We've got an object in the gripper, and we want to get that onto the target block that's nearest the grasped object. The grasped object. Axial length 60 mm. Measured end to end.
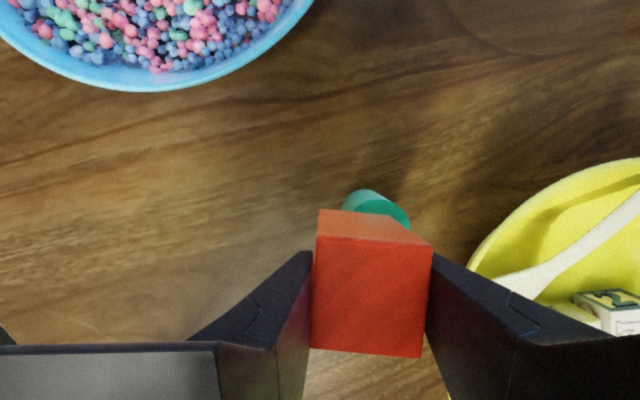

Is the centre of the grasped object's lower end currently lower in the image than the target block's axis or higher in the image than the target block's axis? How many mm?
4.5 mm lower
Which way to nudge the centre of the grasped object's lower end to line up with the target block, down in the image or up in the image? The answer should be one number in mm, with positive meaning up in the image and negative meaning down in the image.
4.5
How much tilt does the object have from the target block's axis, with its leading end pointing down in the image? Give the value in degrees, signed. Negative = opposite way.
0
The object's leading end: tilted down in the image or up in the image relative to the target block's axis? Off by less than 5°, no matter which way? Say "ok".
ok
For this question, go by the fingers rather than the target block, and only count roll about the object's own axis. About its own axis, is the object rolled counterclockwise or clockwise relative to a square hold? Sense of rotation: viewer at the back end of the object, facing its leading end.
clockwise
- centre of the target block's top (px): (378, 230)
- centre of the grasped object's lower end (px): (352, 247)
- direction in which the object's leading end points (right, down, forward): [0.01, -0.08, 1.00]
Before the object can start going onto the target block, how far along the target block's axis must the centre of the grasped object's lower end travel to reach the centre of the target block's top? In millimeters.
Hard to tell when looking along the axis: probably 5 to 23 mm. A side view would settle it.
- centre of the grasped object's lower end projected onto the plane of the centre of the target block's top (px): (349, 240)
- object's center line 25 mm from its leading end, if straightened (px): (358, 262)
